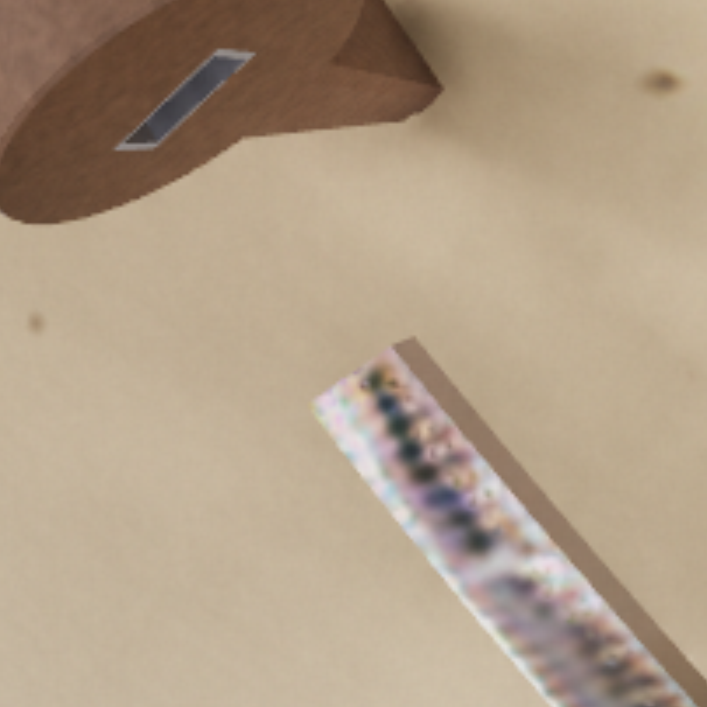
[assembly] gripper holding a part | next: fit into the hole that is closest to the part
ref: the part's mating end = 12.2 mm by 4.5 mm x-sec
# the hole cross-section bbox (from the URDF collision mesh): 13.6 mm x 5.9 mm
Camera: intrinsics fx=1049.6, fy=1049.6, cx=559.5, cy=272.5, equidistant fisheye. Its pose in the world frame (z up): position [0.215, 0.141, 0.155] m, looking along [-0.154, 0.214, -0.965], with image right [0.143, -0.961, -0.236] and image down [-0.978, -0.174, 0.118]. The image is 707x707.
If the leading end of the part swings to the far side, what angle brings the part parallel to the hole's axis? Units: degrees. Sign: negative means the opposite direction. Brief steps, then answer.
If it were straight, the part would be seen about 86° from end-on
It's seen about 82° from end-on
Its rear end leans 86 - 82 = 4° to the near side, so its leading end points to the far side
So: -4
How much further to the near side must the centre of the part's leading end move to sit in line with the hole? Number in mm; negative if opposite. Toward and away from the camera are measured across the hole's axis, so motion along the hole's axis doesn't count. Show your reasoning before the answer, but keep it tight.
Leading end at [354, 364], hole at [184, 101]
Gap along the axis ≈ 30.4 mm
Pushed straight in, it lands at [195, 112]
Its miss has a component of 15.5 px to the far side
Scale that way ≈ 3.51 px/mm
Offset = 15.5 / 3.51 = 4.4 mm
So: 4.4
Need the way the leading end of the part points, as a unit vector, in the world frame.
[0.65, 0.76, -0.03]
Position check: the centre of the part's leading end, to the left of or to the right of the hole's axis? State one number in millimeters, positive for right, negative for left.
0.4
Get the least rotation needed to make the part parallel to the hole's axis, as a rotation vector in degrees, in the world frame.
[1, -1, -6]
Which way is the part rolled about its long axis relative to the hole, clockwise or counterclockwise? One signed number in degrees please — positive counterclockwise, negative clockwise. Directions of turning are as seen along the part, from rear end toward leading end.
6
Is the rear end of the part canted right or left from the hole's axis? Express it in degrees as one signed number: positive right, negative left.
4
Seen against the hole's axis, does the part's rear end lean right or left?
Right
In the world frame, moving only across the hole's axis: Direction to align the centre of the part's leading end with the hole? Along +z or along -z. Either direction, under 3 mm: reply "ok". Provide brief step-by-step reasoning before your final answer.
Move right ≈ -0.4 mm, along [0.61, -0.64, -0.46]
Move to the far side ≈ -4.4 mm, along [-0.32, 0.33, -0.89]
z: -0.4 × -0.46 + -4.4 × -0.89 = 4.1 mm
So: +z
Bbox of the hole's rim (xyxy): [122, 56, 247, 144]
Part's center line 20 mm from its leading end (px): [483, 527]
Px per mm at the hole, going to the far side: 3.7
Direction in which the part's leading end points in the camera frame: [-0.63, -0.77, 0.09]
